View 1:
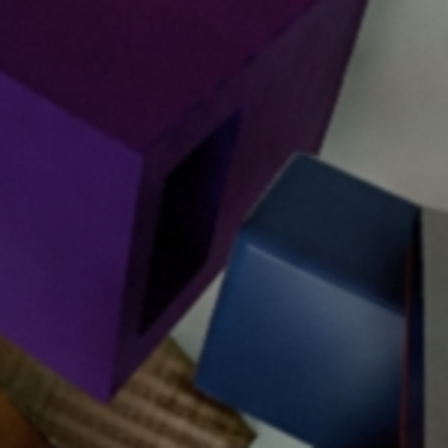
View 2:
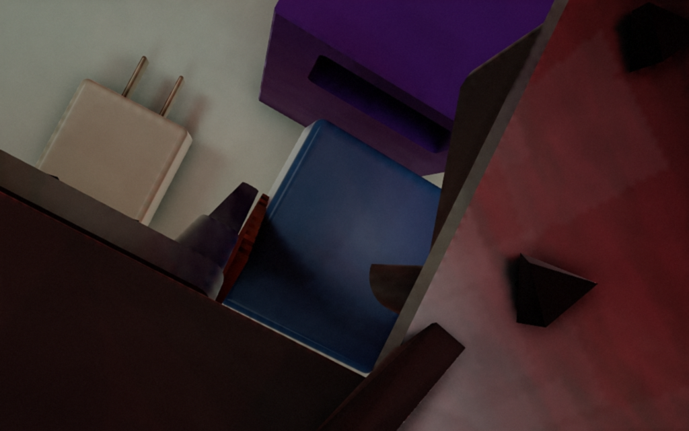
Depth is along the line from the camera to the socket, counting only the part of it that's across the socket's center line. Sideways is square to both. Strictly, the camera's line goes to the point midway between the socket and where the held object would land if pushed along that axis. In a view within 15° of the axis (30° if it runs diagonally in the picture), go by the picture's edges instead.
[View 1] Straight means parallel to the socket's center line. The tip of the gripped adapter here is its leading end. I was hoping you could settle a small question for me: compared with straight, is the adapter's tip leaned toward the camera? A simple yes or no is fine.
Yes

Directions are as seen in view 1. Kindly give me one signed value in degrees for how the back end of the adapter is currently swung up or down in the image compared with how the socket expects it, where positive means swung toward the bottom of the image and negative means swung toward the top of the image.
-2°

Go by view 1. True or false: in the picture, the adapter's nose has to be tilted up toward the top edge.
True

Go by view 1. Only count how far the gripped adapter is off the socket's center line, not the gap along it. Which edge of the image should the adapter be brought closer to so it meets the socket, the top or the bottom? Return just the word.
top

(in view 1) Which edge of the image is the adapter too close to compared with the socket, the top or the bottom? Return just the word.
bottom

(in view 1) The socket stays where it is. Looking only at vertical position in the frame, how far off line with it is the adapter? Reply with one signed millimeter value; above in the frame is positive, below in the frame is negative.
-2 mm

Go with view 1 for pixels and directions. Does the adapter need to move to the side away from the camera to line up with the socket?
Yes

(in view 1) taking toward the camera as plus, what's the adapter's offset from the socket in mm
+8 mm
